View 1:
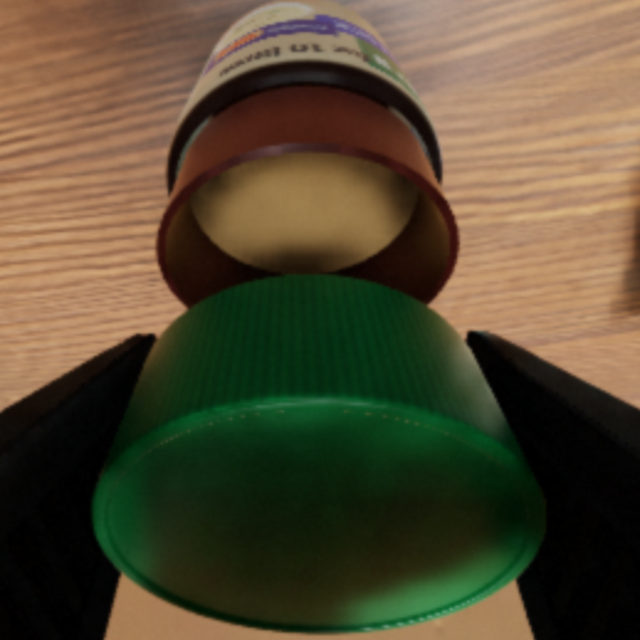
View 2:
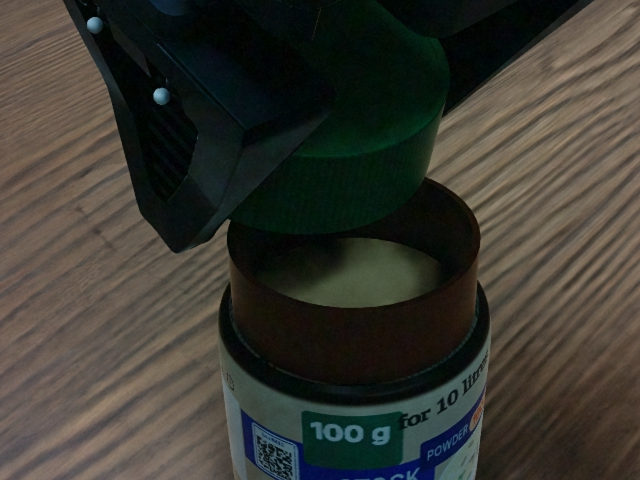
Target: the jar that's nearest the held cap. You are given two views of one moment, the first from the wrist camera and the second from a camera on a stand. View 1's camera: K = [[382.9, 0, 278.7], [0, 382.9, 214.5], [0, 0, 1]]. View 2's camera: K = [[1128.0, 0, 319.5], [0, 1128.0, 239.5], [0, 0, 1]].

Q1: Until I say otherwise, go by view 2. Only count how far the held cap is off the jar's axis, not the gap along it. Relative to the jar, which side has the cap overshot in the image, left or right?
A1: Left
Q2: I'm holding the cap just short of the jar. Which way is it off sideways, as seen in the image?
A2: Left.
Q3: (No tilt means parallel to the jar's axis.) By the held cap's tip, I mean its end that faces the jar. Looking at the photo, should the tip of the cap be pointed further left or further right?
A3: It should be pointed further right.
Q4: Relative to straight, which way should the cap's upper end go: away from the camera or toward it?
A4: Its upper end should go away from the camera.
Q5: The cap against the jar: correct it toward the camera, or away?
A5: toward the camera
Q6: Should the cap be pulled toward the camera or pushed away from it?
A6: pulled
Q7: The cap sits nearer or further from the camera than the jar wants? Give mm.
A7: Further, 17.2 mm.
